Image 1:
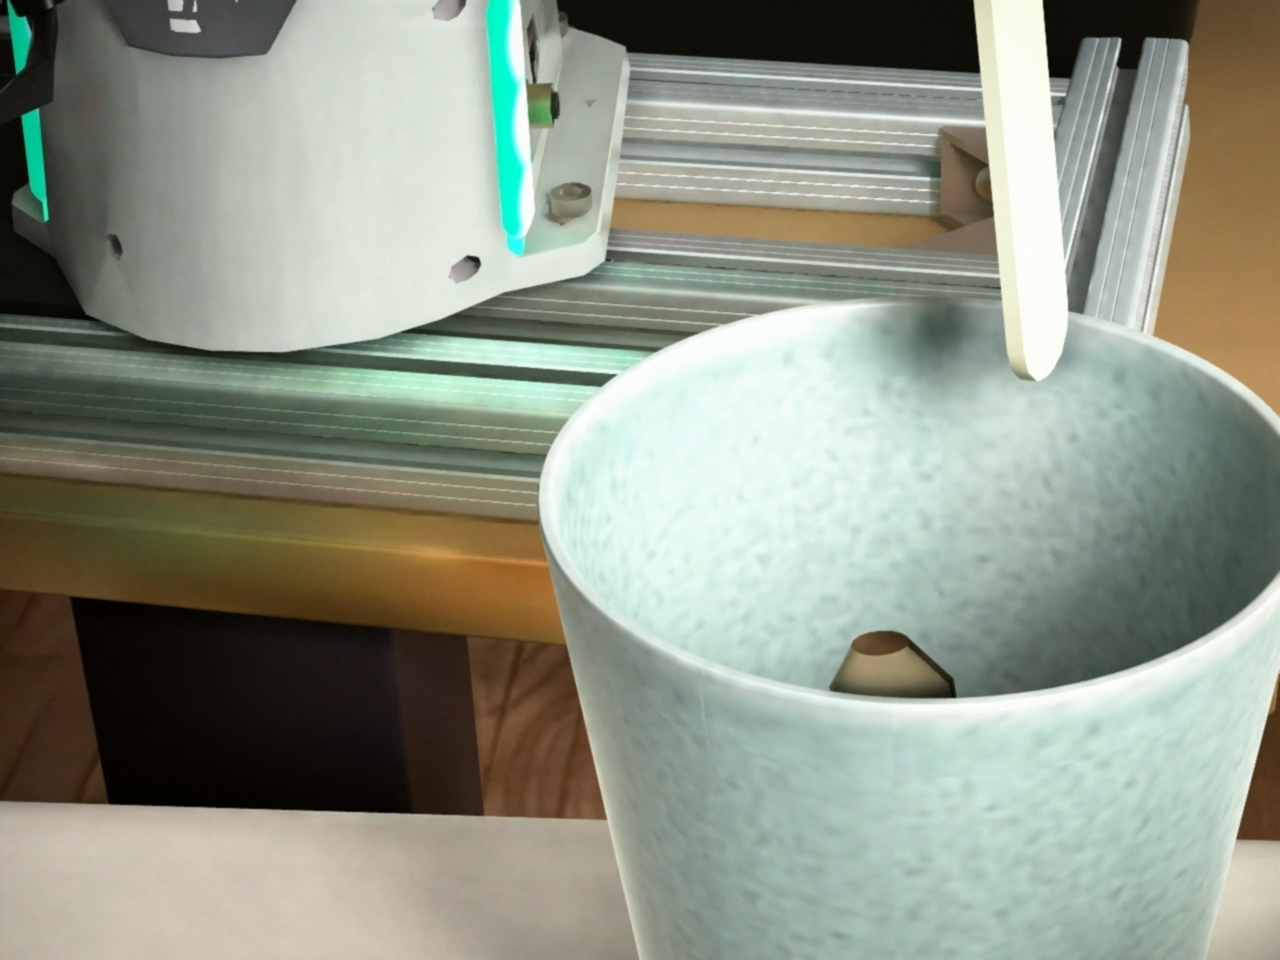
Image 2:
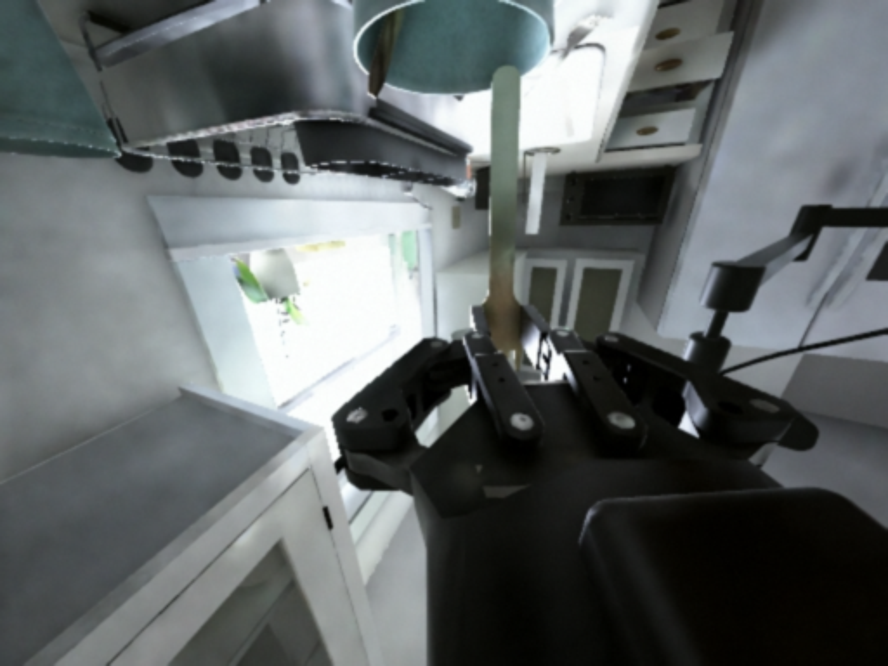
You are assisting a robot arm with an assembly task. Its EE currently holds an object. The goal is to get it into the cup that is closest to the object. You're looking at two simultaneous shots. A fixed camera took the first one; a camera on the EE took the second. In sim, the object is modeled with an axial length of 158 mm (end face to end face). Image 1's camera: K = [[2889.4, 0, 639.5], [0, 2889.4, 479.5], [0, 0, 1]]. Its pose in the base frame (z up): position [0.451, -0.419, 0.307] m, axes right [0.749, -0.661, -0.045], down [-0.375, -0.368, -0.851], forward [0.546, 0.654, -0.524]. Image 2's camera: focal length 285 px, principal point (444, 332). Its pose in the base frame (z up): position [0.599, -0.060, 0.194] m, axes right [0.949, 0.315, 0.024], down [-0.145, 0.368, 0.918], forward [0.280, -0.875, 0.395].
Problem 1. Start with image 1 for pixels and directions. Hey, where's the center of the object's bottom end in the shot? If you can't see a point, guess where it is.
(1041, 372)
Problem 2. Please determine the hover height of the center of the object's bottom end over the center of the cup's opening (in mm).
1.7 mm
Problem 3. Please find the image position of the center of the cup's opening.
(922, 478)
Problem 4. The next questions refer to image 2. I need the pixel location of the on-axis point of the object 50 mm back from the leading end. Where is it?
(503, 182)
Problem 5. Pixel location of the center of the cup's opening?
(452, 60)
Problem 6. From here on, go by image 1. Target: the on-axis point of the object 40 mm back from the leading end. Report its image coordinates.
(1014, 61)
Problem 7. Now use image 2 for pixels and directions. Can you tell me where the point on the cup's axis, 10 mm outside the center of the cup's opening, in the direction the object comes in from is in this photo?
(452, 87)
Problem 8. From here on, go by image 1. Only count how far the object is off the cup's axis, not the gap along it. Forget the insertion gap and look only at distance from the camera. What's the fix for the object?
Move it toward the camera.
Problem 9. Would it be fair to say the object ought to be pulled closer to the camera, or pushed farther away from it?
pulled
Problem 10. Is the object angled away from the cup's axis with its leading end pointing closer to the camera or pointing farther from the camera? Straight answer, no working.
Closer
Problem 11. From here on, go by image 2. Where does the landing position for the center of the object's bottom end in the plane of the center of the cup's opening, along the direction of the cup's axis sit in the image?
(506, 62)
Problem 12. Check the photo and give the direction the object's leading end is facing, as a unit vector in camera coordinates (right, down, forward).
[-0.03, -0.96, -0.28]
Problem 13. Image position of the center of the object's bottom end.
(506, 66)
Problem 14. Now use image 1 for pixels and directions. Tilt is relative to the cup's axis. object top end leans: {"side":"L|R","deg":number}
{"side":"L","deg":6}
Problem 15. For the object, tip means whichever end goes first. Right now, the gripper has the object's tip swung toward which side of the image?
Right
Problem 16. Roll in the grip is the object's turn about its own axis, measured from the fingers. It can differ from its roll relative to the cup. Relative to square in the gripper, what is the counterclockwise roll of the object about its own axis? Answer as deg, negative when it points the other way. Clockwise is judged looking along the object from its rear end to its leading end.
1
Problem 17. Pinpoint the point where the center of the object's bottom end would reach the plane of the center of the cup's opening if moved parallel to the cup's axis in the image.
(1041, 384)
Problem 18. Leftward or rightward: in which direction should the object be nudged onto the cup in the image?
Leftward
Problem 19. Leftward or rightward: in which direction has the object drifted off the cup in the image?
Rightward
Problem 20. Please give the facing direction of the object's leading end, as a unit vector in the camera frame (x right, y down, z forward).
[0.14, 0.88, 0.46]
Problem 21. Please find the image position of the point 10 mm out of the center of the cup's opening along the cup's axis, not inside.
(922, 403)
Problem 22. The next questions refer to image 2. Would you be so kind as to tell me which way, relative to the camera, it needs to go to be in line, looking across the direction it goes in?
Toward the camera
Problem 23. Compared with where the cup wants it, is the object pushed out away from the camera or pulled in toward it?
Pushed out
